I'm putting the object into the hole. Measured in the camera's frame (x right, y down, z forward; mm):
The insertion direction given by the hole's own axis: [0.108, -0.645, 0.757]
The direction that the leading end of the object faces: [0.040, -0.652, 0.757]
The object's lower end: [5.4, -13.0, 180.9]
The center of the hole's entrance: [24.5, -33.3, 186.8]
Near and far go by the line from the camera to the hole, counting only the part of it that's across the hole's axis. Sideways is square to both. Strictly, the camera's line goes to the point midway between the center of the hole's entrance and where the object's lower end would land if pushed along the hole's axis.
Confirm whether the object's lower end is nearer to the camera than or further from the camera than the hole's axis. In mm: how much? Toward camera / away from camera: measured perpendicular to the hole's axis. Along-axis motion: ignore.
12.0 mm further

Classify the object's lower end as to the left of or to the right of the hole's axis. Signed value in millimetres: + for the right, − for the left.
-16.9

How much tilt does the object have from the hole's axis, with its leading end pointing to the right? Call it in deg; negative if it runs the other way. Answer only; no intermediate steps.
-4
